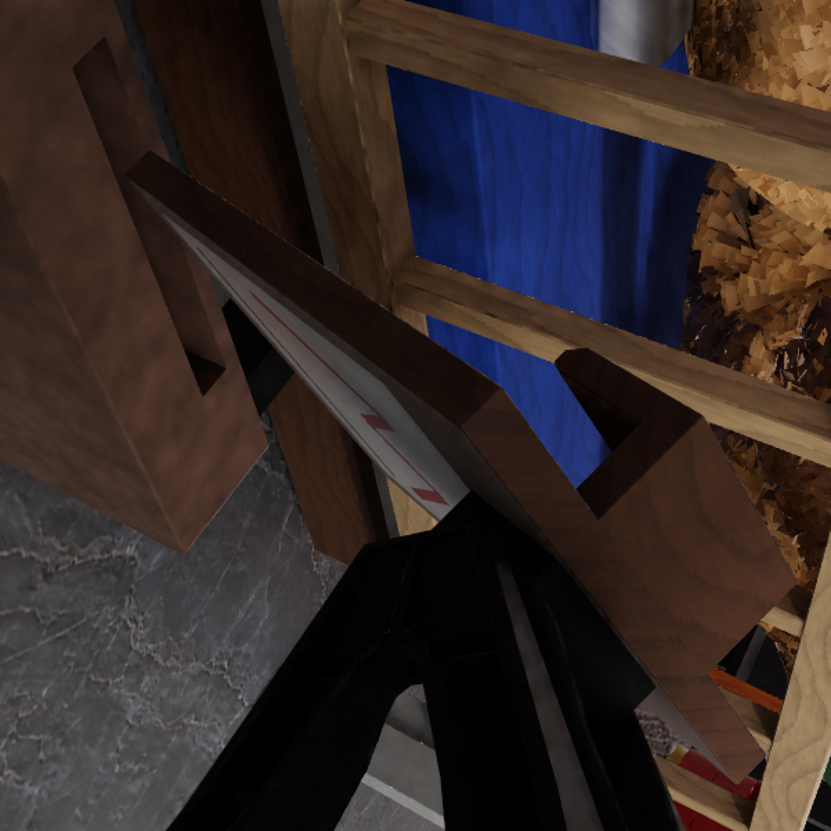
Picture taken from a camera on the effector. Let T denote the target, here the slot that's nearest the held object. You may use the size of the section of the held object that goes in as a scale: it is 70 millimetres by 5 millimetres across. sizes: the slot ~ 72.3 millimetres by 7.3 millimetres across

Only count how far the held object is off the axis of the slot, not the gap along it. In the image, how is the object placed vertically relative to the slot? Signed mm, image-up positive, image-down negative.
-6.0 mm
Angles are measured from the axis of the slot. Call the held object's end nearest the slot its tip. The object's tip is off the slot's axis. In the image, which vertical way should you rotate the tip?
Down
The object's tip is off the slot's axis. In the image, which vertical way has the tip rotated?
Up
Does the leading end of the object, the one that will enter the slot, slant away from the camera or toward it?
away
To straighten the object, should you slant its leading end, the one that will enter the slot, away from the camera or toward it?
toward
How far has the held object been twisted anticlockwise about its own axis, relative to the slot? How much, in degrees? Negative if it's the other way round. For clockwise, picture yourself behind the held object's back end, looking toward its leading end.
11.2
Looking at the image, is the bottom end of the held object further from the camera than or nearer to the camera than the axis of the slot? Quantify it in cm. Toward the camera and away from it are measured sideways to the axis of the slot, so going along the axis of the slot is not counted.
0.03 cm nearer
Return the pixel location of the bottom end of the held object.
(281, 331)
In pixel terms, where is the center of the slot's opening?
(160, 240)
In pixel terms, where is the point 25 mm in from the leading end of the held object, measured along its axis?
(361, 395)
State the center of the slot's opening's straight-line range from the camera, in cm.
20.9 cm
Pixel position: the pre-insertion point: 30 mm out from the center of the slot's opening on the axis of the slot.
(316, 301)
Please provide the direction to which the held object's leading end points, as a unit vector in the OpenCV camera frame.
[-0.48, -0.41, 0.78]
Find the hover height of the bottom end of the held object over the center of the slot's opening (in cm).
2.65
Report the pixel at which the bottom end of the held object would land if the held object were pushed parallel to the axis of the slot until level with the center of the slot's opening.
(146, 275)
